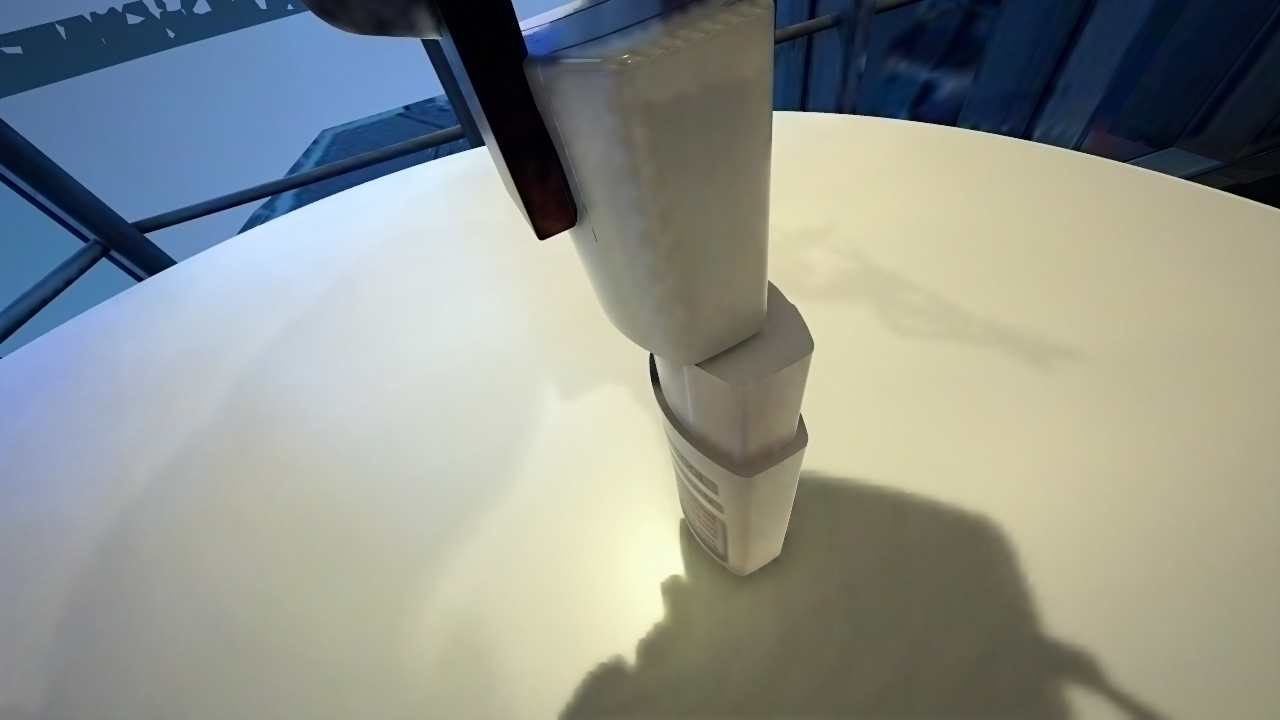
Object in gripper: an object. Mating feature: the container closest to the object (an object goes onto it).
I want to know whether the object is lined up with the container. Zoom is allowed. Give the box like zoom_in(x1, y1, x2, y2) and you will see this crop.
zoom_in(480, 0, 1030, 550)
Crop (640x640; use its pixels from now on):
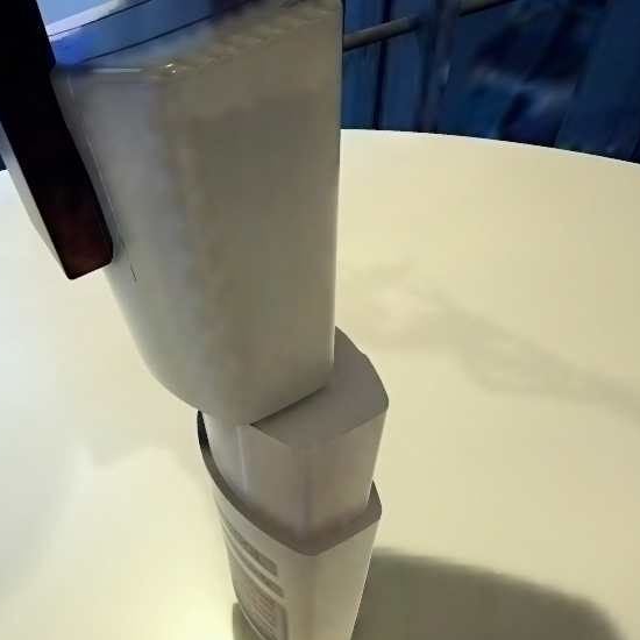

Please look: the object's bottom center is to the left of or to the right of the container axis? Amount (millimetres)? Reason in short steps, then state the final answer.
Bottom at x=218, y=329, container at x=273, y=355
Gap along the axis ≈ 1.9 mm
Pushed straight on, it lands at x=219, y=337
Its miss has a component of 52.0 px to the left
Scale that way ≈ 5.76 px/mm
Offset = 52.0 / 5.76 = 9.0 mm
Final answer: 9.0 mm left

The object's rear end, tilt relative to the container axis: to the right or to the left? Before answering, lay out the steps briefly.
Bottom at x=218, y=329
30 mm back along its center line: x=180, y=151
If it were straight, that would be at x=190, y=147
The difference has a component of 10.6 px to the left
At about 7.53 px/mm, that's 10.6 / 7.53 = 1.4 mm
Its rear end leans asin(1.4 / 30) = 3° that way, so its bottom points to the right
Final answer: left

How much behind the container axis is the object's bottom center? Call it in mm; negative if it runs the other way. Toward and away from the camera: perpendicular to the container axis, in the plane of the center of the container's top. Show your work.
Bottom at x=218, y=329, container at x=273, y=355
Gap along the axis ≈ 1.9 mm
Pushed straight on, it lands at x=219, y=337
Its miss has a component of 24.3 px away from the viewer
Scale that way ≈ 3.63 px/mm
Offset = 24.3 / 3.63 = 6.7 mm
Final answer: +6.7

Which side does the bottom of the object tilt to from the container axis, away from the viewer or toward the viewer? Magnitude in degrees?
1° away

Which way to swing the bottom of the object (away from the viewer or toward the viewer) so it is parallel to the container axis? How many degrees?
1° toward

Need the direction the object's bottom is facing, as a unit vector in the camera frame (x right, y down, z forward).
[0.22, 0.65, 0.73]

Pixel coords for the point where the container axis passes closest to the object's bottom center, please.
x=273, y=346
